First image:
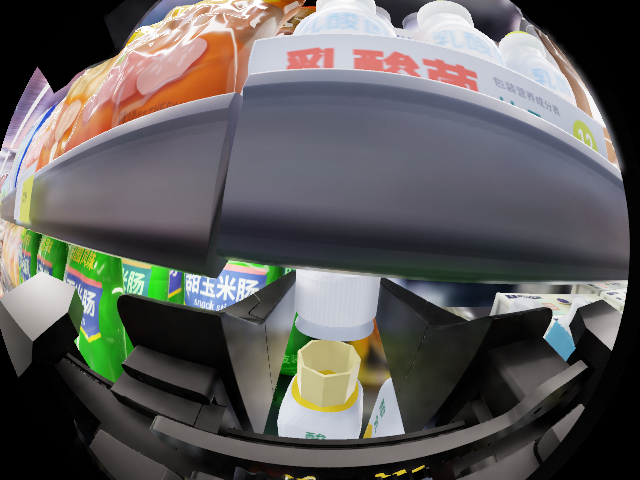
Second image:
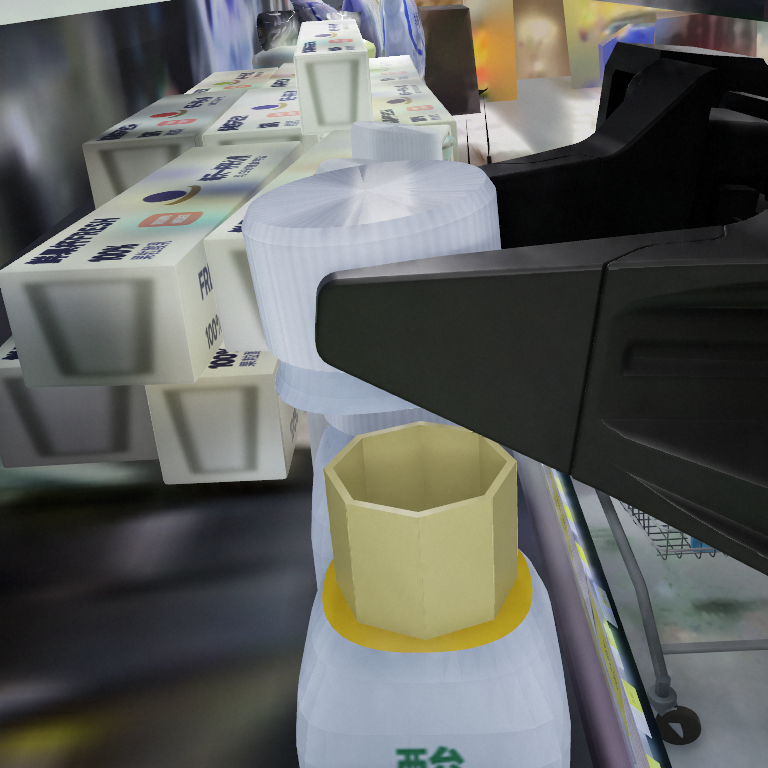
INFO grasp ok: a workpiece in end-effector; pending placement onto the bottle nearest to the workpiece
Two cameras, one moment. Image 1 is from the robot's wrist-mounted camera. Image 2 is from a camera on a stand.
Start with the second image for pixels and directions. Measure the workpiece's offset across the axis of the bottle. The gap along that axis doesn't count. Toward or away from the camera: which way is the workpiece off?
Away from the camera

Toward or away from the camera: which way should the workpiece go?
Toward the camera

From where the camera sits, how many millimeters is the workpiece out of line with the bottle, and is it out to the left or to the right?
3.4 mm, to the left

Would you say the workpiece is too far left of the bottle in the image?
Yes

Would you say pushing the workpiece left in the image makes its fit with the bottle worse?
Yes

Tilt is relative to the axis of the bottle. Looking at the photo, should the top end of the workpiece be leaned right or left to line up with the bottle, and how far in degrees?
Right, 4°
